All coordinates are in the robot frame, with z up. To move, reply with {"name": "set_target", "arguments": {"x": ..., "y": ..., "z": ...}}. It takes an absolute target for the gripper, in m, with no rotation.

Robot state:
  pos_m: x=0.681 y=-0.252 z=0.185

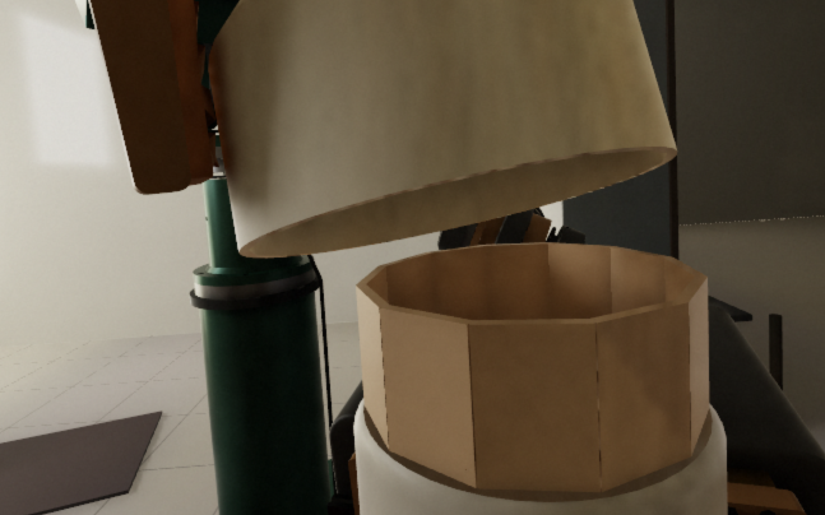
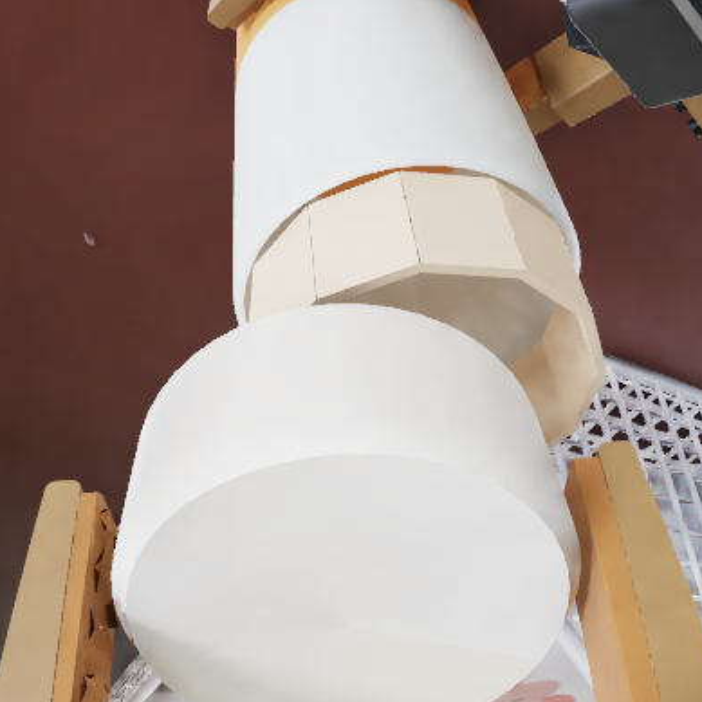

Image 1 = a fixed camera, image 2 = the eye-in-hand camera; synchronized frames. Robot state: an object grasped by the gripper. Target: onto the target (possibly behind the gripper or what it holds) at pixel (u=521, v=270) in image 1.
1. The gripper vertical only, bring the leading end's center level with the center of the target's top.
{"name": "set_target", "arguments": {"x": 0.681, "y": -0.252, "z": 0.175}}
